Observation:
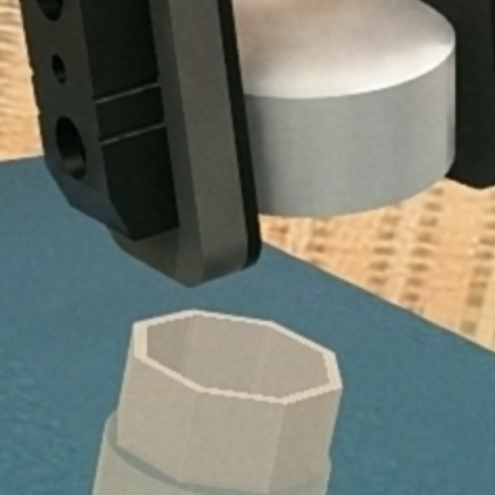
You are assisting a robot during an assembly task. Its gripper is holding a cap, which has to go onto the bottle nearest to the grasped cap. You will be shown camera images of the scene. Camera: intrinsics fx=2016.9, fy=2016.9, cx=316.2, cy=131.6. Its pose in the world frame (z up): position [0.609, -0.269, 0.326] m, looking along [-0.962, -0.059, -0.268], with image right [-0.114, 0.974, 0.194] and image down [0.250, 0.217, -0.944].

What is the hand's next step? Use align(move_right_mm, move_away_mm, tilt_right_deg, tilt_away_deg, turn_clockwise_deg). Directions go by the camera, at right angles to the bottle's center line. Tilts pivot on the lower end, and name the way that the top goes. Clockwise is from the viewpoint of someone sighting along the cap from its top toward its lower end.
align(-3.5, 5.0, 12, 10, 0)
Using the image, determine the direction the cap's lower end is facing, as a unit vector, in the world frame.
[-0.18, 0.19, -0.96]
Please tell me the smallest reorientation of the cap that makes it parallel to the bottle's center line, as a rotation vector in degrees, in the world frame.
[-11, -11, 0]
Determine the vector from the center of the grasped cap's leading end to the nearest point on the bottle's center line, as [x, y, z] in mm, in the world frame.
[-4.7, -3.8, 0.0]
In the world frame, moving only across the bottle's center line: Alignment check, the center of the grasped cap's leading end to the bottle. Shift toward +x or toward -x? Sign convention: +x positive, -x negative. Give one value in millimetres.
-5
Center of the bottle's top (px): (236, 354)
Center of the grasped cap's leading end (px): (311, 151)
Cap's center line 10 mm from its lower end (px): (308, 64)
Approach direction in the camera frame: [-0.19, 0.94, 0.27]
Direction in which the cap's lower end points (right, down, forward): [0.02, 0.91, 0.42]
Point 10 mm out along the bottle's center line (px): (253, 272)
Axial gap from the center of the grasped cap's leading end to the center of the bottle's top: 26 mm
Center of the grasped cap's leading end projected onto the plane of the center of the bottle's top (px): (264, 378)
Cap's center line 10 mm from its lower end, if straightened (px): (329, 61)
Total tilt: 15.5°
